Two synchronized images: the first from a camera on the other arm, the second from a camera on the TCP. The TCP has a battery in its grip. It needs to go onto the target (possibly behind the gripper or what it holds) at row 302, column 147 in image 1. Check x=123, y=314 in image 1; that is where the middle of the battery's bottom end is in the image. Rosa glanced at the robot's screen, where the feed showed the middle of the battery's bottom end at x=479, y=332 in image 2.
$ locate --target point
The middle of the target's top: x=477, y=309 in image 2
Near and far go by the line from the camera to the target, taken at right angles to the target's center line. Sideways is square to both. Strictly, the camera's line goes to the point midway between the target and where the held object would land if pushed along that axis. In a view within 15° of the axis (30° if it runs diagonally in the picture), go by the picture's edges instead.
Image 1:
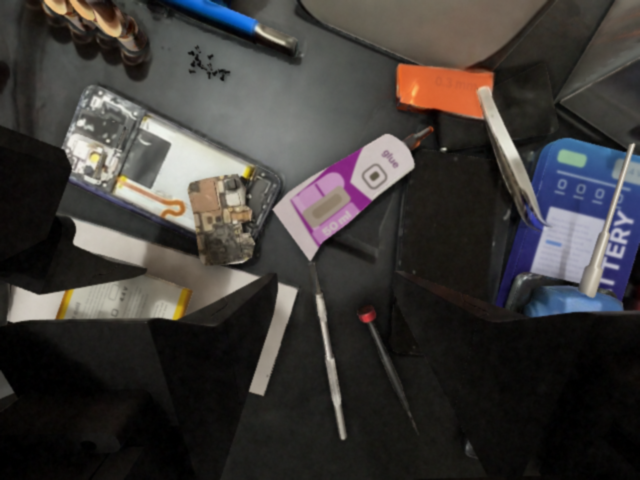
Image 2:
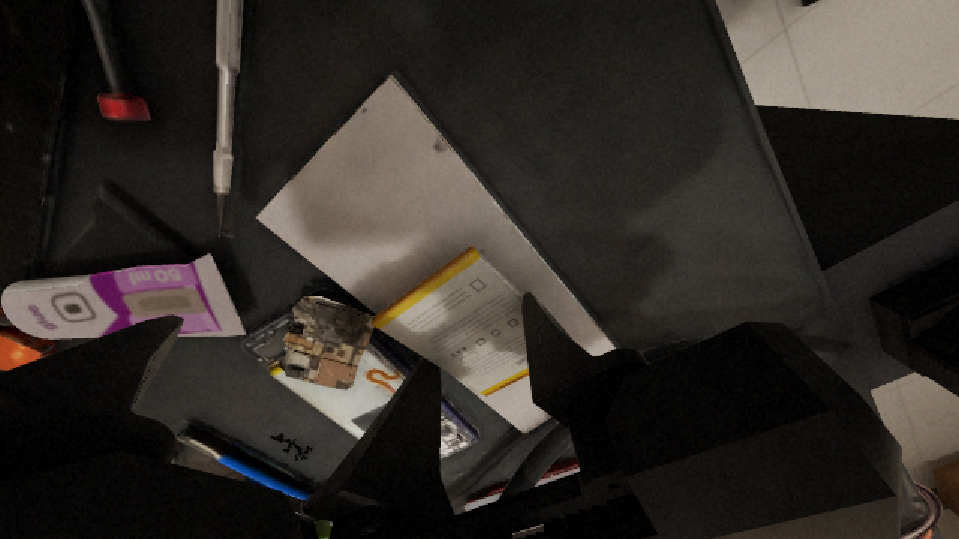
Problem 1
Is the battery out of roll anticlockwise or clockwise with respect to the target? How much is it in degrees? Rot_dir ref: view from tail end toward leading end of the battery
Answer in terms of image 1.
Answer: Anticlockwise, 1°
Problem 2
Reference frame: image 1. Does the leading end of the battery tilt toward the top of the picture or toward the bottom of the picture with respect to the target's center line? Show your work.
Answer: Leading end at x=123, y=314
10 mm back along its center line: x=107, y=318
If it were straight, that would be at x=108, y=320
The difference has a component of 2.0 px toward the top of the picture
At about 1.53 px/mm, that's 2.0 / 1.53 = 1.3 mm
Its tail end leans asin(1.3 / 10) = 7° that way, so its leading end points toward the bottom of the picture
So: Down
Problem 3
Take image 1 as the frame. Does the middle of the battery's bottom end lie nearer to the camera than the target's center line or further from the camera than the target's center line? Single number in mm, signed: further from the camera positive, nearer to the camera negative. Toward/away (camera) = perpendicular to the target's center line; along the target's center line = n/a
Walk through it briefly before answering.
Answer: Image 1: leading end at x=123, y=314, target at x=147, y=302
Image 2: leading end at x=479, y=332, target at x=477, y=309
Let g be the gap along the axis, d the offset away from image 1's camera, and s the offset downward in image 1
s ≈ 0.7 mm
In image 1 it looks 14.1 mm out along the axis: 0.67 g + 0.75 d = 14.1
In image 2 it looks 1.0 mm across the axis (right is positive): 0.98 d + 0.2 s = 1.0
Solving: g = 20.1 mm, d = 0.9 mm
So: 0.9
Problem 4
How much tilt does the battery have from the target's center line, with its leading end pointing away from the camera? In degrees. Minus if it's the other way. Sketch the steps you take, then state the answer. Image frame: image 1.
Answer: Leading end at x=123, y=314
10 mm back along its center line: x=107, y=318
If it were straight, that would be at x=108, y=320
The difference has a component of 0.8 px further from the camera
At about 1.53 px/mm, that's 0.8 / 1.53 = 0.5 mm
Its tail end leans asin(0.5 / 10) = 3° that way, so its leading end points nearer to the camera
So: -3
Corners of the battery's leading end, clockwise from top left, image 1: x=85, y=251, x=194, y=290, x=163, y=381, x=55, y=336
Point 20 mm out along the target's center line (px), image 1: x=124, y=312
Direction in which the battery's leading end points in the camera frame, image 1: [0.08, 0.06, 0.99]
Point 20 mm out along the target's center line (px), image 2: x=478, y=332
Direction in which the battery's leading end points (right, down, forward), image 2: [-0.06, -0.61, 0.79]
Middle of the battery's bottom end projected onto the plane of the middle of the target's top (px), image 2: x=478, y=309
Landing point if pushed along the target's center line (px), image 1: x=146, y=304
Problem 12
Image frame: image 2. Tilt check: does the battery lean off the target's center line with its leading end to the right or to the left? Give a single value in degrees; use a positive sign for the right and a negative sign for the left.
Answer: -1
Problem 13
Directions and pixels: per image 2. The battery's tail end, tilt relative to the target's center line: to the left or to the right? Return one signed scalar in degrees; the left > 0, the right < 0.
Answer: -1
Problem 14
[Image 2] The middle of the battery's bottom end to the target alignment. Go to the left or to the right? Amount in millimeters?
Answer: Left, 1.0 mm
